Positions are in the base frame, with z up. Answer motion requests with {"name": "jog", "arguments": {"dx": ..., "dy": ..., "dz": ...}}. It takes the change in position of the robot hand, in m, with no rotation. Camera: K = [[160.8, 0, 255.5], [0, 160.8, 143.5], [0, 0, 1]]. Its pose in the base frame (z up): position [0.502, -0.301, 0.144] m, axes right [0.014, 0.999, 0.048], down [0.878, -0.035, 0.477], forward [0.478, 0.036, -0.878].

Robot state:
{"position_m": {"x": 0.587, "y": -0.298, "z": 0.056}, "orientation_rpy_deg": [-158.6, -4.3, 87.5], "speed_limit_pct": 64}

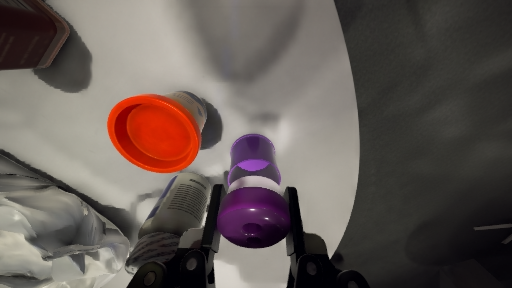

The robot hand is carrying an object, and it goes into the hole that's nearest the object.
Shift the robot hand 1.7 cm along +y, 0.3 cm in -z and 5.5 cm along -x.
{"name": "jog", "arguments": {"dx": -0.055, "dy": 0.017, "dz": -0.003}}
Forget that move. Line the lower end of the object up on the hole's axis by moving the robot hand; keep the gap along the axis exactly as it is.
{"name": "jog", "arguments": {"dx": 0.000, "dy": 0.000, "dz": 0.000}}
